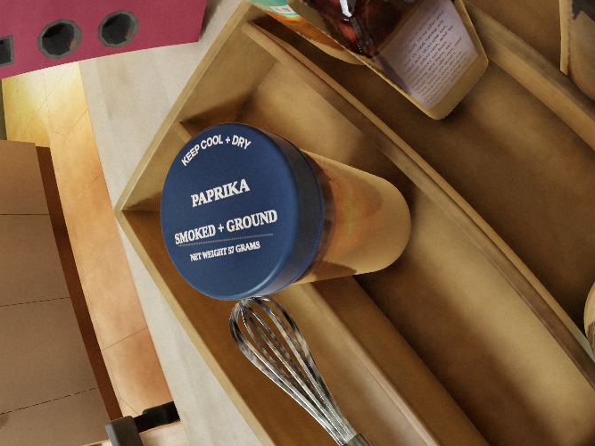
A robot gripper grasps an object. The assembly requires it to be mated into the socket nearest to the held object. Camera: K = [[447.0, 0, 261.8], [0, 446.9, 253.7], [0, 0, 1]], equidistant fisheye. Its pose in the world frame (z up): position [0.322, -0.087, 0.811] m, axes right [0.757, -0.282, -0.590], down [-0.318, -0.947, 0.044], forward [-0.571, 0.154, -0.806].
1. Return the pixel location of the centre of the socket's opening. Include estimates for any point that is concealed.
(59, 39)

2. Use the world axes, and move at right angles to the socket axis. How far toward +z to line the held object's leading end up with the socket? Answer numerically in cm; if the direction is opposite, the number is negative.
-0.15

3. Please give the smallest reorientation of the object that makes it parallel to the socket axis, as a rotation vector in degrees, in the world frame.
[2, 1, -2]

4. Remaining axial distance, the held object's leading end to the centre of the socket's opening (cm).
19.05 cm

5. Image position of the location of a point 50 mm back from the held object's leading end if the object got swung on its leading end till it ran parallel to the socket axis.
(337, 428)

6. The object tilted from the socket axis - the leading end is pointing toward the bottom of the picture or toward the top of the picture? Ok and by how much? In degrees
down, 3.0 degrees

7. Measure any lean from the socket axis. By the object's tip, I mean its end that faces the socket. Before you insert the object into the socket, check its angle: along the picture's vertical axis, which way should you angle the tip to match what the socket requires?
Up

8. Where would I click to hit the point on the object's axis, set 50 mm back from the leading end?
(338, 427)

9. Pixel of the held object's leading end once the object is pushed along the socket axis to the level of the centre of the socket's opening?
(59, 35)

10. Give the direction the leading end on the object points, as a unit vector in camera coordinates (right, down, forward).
[-0.57, -0.70, 0.42]

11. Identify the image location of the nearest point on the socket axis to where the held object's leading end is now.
(241, 304)

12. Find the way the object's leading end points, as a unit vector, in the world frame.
[-0.45, 0.89, -0.03]

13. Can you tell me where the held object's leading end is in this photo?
(242, 300)
